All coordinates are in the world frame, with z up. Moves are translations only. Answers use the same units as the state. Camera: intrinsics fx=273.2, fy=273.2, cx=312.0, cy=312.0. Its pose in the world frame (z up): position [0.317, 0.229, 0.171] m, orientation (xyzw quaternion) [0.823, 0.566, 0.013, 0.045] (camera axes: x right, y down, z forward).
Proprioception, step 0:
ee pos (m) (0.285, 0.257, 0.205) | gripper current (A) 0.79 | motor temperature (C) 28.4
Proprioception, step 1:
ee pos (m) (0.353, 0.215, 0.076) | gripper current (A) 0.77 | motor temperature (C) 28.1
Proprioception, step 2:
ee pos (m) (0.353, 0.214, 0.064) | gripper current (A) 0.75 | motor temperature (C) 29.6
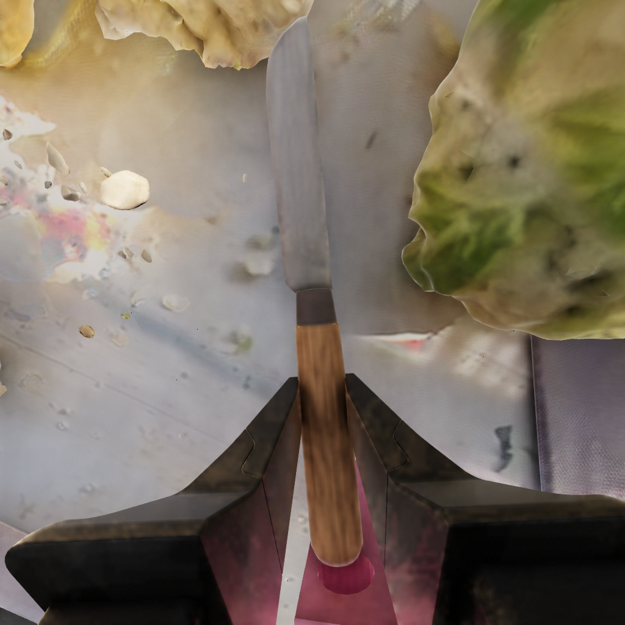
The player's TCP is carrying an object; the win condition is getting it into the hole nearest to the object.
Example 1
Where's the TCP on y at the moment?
0.214
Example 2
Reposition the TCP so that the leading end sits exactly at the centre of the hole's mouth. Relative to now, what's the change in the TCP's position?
(0.004, 0.002, 0.005)
